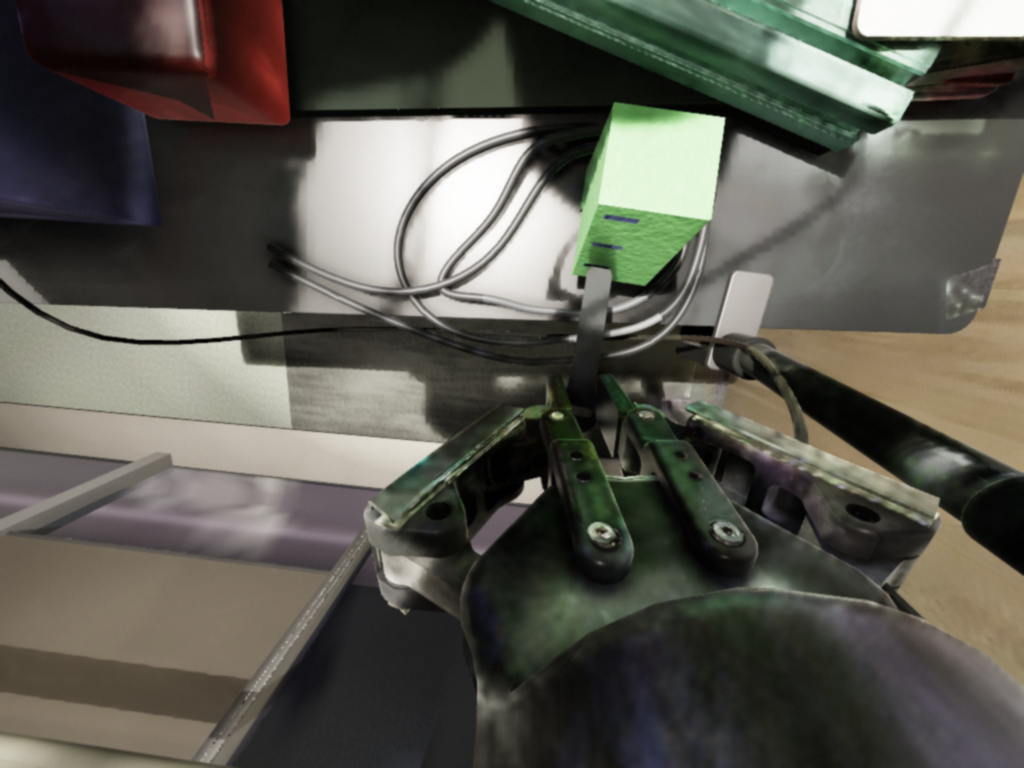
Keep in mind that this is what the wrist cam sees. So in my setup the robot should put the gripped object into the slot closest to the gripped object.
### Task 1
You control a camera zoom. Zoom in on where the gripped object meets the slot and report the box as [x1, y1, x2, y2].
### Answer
[500, 190, 650, 340]
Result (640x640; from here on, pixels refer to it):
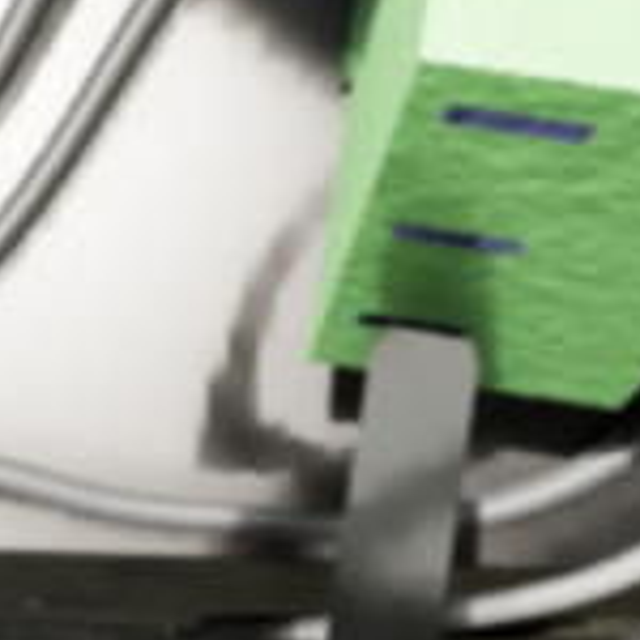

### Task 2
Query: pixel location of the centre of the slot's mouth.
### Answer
(457, 239)

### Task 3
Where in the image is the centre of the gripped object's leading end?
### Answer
(429, 333)

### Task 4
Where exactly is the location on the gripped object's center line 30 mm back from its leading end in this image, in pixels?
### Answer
(389, 579)

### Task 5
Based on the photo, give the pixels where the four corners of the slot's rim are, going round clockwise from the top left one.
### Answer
(402, 224), (519, 242), (511, 254), (396, 237)

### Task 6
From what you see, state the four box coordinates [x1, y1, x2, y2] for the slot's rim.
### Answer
[396, 224, 519, 254]

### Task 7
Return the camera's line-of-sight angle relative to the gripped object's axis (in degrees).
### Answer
64 degrees

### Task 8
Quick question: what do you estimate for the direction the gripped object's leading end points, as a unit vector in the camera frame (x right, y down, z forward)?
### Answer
[0.18, -0.98, 0.12]

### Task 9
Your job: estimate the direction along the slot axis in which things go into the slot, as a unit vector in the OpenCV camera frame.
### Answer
[0.17, -0.98, 0.07]

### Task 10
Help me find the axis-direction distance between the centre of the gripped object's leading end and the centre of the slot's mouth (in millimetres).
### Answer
14 mm

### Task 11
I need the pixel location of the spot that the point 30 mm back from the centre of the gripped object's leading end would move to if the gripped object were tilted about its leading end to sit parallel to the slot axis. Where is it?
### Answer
(390, 583)

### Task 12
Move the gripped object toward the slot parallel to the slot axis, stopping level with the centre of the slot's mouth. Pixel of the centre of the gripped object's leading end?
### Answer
(447, 222)

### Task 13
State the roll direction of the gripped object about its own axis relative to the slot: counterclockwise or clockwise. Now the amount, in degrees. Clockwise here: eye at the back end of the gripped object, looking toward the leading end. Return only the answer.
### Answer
clockwise, 2 degrees

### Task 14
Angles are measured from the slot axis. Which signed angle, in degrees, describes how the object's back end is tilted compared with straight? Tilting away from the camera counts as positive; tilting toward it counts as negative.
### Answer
-3°

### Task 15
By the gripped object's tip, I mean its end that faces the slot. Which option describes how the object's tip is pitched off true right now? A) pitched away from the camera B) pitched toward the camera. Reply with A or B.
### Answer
A

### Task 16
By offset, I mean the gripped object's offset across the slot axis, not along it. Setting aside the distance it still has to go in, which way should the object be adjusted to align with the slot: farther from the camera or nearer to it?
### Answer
Farther

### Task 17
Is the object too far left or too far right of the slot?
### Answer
left

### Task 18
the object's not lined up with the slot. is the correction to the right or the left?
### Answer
to the right
